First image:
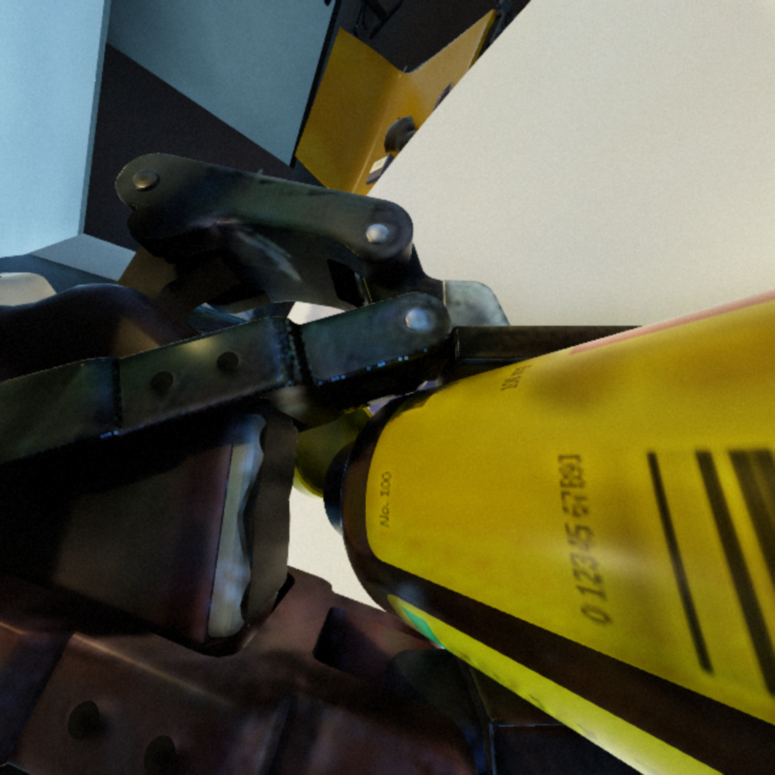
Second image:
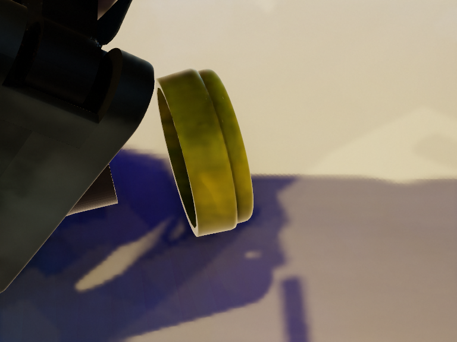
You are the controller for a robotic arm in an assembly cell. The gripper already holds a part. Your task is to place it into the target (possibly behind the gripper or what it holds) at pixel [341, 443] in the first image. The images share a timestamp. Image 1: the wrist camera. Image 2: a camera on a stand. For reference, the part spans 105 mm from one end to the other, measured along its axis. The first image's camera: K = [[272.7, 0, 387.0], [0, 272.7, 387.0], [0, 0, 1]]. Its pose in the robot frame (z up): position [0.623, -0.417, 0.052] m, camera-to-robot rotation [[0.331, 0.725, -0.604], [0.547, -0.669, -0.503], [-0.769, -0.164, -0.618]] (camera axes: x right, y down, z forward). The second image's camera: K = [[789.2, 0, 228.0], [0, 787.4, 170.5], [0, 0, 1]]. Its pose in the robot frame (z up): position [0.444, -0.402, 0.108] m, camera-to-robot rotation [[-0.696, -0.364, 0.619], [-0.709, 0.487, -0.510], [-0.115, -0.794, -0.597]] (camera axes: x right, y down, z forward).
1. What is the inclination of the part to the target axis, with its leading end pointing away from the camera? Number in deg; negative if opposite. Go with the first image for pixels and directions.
1

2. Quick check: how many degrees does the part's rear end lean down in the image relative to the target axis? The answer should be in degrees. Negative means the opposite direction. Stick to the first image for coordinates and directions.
1
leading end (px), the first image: (367, 487)
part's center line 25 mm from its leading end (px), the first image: (425, 493)
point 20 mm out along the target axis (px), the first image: (373, 437)
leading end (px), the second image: (104, 144)
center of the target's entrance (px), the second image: (176, 158)
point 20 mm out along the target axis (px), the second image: (94, 179)
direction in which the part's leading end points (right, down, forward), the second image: [0.96, -0.23, 0.14]
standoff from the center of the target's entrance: 15.5 mm
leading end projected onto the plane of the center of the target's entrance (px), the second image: (163, 129)
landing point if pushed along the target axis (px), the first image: (342, 486)
